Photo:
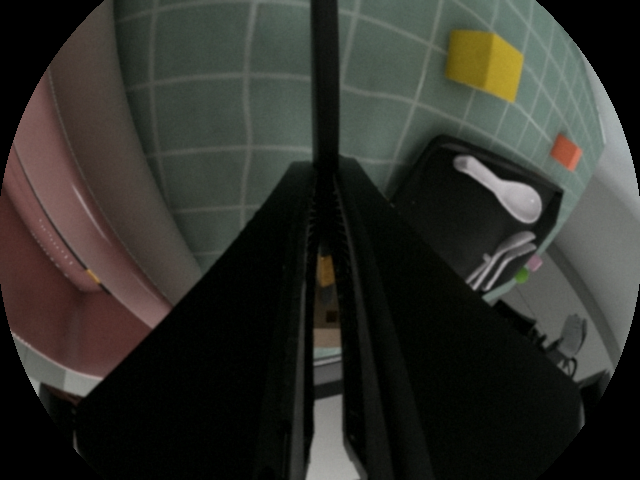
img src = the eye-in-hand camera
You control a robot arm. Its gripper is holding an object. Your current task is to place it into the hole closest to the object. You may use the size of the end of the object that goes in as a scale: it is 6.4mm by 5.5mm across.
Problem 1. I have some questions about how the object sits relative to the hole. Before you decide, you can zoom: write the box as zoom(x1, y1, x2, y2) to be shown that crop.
zoom(280, 240, 380, 340)
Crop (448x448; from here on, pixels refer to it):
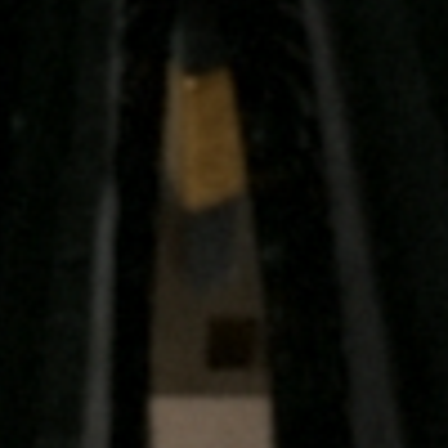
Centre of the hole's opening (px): (231, 343)
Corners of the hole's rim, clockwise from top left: (203, 315), (258, 315), (260, 371), (203, 372)
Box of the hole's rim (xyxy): [203, 315, 260, 372]
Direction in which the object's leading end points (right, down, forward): [0.01, 0.69, 0.73]
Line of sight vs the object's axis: 28°
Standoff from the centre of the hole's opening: 18.5 mm
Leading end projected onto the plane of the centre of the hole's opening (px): (199, 341)
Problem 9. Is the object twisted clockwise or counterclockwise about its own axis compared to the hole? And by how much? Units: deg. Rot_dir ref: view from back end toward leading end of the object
Counterclockwise, 22°
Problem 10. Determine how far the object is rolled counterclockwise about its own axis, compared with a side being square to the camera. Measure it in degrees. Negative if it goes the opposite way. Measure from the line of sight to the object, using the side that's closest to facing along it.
23
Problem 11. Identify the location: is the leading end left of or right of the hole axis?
Left
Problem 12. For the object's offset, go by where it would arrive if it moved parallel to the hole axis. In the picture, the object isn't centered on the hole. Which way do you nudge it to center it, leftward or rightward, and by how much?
Rightward, 3.8 mm
